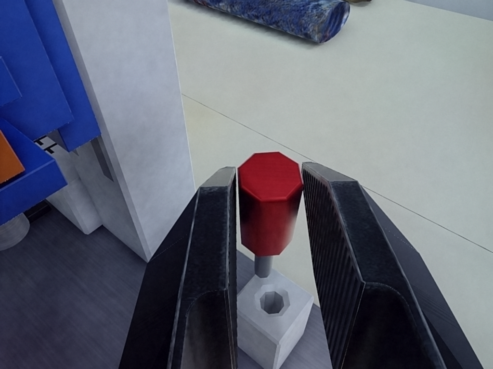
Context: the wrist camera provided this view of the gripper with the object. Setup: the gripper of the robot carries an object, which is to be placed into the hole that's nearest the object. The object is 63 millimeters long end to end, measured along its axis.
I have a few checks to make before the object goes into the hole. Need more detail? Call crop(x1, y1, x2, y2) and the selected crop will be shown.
crop(210, 229, 350, 369)
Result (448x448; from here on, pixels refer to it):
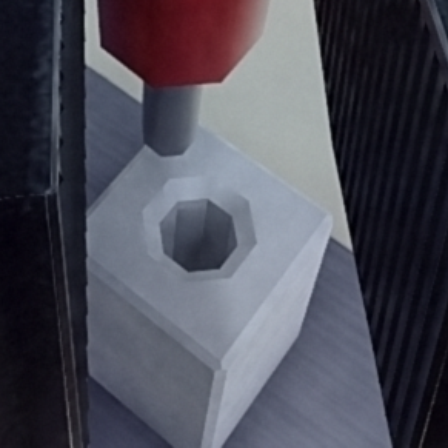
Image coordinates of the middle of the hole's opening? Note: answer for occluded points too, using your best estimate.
[198, 226]
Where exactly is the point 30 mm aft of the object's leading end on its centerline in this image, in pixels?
[176, 30]
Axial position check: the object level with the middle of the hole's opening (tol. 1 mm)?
no
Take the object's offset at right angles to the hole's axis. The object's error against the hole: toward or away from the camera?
Away
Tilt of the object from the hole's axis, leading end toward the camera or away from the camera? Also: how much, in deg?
away, 8 deg
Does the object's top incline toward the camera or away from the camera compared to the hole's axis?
toward
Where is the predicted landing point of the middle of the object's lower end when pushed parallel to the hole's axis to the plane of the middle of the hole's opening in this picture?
[165, 179]
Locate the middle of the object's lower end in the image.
[167, 146]
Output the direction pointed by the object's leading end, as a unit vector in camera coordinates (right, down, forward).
[0.01, 0.58, 0.81]
